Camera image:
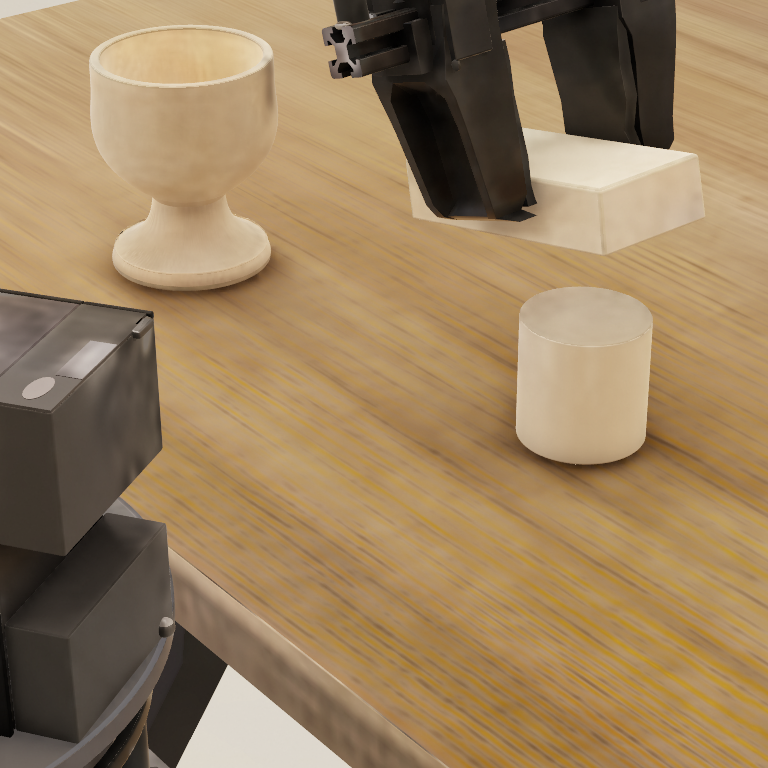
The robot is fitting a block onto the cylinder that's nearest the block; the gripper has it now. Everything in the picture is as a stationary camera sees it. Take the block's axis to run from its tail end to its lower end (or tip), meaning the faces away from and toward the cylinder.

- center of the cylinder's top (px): (586, 315)
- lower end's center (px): (554, 218)
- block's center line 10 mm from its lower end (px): (550, 174)
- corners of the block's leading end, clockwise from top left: (411, 218), (508, 183), (706, 217), (607, 257)
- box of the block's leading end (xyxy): [411, 183, 706, 257]
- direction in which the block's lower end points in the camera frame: [0.12, 0.93, 0.34]
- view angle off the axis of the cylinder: 64°
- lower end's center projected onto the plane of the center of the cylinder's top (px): (552, 300)
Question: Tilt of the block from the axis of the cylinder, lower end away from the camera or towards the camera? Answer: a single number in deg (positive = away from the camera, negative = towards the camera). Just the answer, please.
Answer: -7
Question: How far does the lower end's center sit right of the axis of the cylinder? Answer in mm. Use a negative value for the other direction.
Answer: -7.7
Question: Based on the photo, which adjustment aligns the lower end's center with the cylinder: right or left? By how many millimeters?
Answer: right, 7.7 mm
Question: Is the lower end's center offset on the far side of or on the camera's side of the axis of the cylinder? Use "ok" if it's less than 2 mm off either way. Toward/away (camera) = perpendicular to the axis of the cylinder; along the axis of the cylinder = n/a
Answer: far side
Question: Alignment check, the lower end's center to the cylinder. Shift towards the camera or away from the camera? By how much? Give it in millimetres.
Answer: towards, 6.6 mm
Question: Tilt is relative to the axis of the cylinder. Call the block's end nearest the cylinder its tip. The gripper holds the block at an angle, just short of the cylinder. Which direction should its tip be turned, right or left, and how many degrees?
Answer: Left, 8 degrees
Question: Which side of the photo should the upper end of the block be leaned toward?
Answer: The right.
